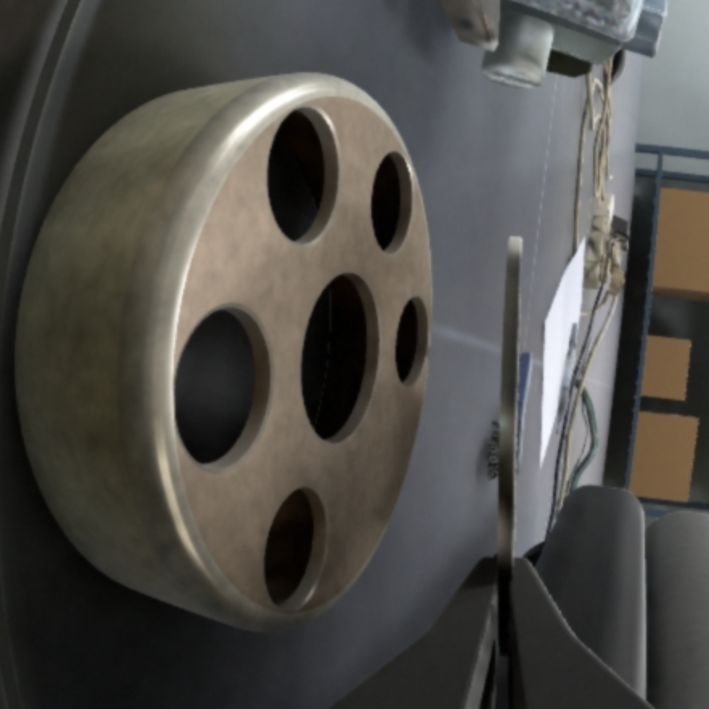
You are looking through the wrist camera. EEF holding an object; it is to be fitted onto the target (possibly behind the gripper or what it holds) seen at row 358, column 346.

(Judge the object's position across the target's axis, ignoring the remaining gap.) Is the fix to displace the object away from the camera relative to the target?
No
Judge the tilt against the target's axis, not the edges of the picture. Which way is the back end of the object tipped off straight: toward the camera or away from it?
The back end is tipped away from the camera.
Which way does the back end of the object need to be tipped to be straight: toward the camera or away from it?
The back end needs to be tipped toward the camera.
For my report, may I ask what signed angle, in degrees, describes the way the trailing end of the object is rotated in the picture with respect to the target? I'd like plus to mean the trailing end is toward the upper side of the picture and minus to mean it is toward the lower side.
+6°
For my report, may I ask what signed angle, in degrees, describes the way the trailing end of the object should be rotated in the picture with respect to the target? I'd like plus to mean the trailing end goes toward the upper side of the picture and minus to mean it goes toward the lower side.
-6°
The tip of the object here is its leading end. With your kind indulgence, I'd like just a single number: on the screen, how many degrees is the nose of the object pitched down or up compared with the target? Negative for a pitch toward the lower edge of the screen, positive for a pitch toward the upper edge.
-6°
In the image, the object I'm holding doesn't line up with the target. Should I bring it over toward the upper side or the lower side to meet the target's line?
upper
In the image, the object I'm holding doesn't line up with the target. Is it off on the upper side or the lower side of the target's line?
lower
